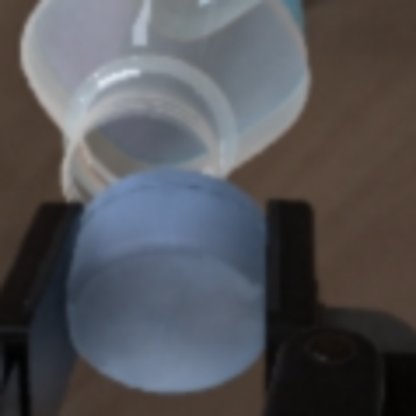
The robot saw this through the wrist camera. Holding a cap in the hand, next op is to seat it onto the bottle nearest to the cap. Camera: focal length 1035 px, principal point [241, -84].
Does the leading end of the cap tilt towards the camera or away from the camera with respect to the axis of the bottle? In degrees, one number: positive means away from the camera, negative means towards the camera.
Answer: -10.7
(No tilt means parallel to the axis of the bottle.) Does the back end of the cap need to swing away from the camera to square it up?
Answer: No
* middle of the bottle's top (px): [140, 182]
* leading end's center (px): [175, 244]
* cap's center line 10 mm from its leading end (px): [170, 293]
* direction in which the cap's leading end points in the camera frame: [0.02, -0.44, 0.90]
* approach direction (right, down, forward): [0.02, -0.26, 0.97]
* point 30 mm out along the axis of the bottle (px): [116, 290]
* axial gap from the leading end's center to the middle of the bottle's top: 14 mm
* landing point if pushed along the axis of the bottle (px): [182, 197]
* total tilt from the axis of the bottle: 10.9°
